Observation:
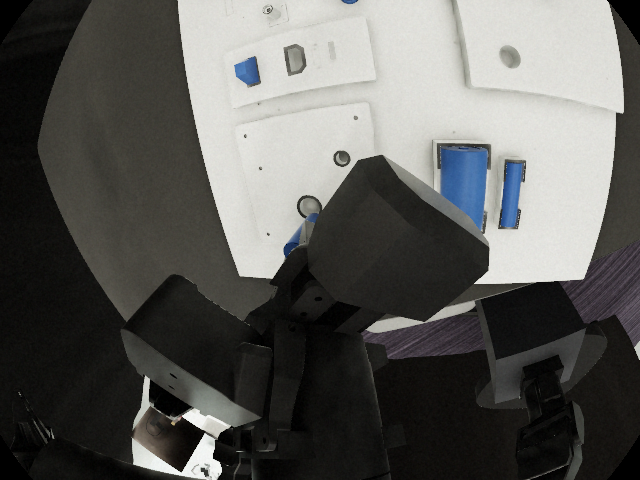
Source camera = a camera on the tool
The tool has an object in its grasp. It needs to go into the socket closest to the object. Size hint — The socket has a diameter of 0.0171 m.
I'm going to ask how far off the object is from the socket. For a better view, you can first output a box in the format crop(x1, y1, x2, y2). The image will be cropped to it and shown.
crop(260, 160, 360, 260)
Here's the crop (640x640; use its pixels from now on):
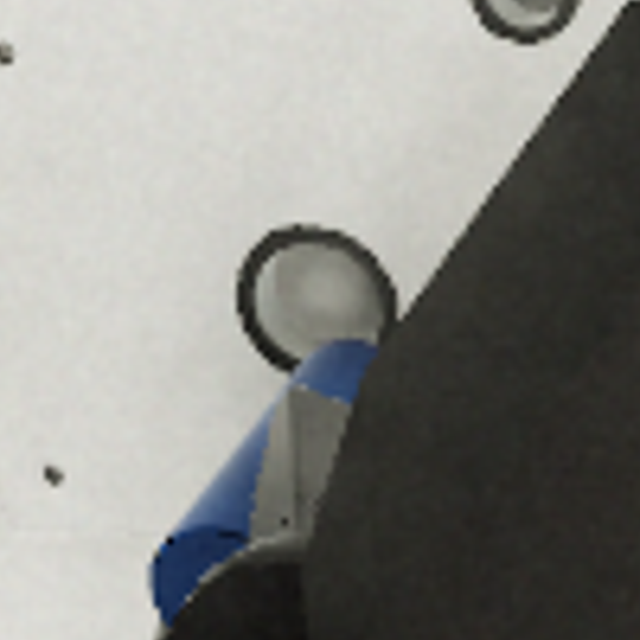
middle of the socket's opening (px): (317, 306)
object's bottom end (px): (356, 395)
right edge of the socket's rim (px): (382, 314)
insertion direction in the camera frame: [0.28, -0.47, 0.84]
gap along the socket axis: 3.0 mm
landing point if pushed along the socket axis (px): (362, 385)
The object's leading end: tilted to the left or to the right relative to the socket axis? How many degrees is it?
0°
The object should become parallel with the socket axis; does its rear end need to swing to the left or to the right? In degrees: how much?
0°
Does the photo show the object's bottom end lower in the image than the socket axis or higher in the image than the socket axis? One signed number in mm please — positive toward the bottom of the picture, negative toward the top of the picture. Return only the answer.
10.3
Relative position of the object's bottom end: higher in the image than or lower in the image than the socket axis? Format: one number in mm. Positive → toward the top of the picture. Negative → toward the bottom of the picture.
-10.3
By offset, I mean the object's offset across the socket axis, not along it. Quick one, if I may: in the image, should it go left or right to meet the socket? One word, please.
left
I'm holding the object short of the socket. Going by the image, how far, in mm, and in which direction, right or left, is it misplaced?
6.0 mm, right
